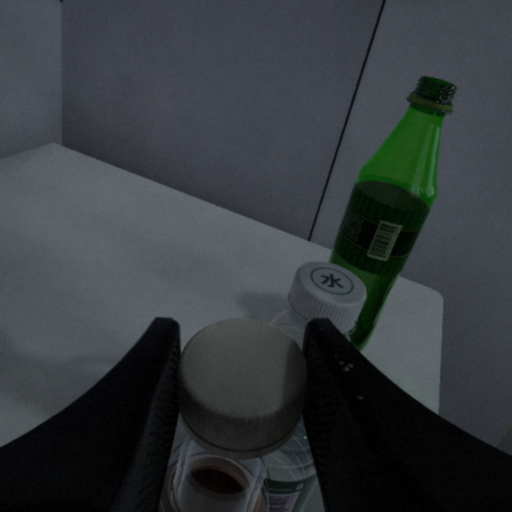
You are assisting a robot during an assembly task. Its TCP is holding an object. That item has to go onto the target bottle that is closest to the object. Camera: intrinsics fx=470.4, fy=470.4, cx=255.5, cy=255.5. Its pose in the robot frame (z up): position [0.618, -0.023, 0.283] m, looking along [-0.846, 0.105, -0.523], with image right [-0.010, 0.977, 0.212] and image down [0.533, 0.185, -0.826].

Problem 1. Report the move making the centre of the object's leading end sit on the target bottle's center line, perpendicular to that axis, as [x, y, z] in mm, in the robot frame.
[0.2, -0.1, 0.0]

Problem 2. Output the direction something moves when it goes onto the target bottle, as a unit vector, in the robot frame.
[0.00, 0.00, -1.00]

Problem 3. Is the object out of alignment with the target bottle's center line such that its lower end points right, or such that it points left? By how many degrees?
8° right

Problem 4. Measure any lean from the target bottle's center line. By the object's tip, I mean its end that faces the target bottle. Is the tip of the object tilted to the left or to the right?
The tip is tilted to the right.

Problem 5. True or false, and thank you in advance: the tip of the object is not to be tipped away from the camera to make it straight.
True

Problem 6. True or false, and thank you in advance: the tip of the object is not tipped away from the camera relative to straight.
False

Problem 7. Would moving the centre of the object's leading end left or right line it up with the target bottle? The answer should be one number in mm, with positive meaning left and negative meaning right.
0

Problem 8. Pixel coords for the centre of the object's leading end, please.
(241, 402)

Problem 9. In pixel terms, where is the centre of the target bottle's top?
(224, 458)

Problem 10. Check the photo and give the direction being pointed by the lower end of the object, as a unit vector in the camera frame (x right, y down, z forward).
[-0.05, 0.80, 0.60]

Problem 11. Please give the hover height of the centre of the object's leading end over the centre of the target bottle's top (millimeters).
24

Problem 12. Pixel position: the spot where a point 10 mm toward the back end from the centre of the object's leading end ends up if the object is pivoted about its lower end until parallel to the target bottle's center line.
(248, 375)

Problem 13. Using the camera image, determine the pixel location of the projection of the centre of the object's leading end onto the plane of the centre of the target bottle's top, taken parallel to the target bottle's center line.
(224, 457)
